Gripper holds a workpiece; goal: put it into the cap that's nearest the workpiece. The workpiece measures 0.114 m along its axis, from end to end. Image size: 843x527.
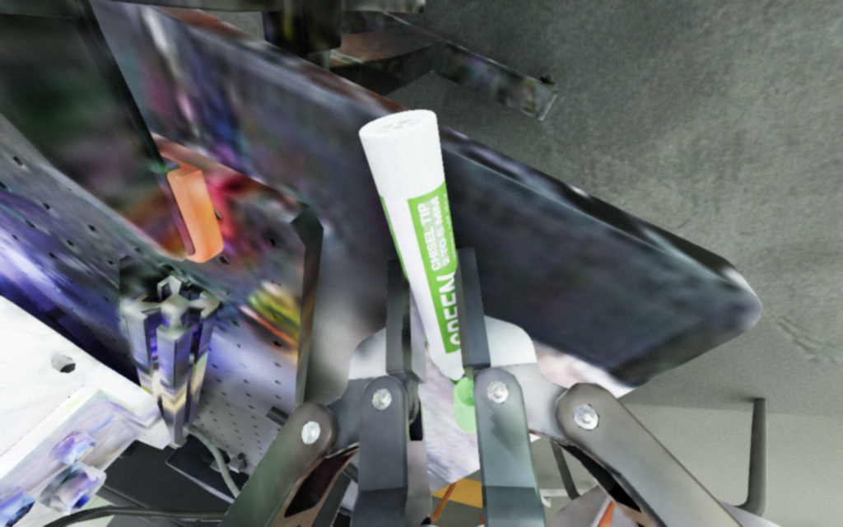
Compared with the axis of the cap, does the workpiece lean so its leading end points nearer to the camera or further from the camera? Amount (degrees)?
1.8 degrees further
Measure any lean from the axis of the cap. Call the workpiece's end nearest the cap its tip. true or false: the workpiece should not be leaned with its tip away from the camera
true
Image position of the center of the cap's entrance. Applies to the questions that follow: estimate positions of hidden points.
(471, 392)
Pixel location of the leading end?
(456, 380)
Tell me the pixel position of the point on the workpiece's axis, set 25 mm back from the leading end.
(448, 348)
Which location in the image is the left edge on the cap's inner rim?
(457, 392)
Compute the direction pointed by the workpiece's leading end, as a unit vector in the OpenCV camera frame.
[0.20, 0.76, 0.61]
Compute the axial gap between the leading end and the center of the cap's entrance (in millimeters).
10.0
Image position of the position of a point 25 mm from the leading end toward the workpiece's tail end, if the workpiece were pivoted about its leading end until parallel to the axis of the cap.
(452, 346)
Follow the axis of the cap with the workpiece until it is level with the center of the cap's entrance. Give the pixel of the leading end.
(457, 391)
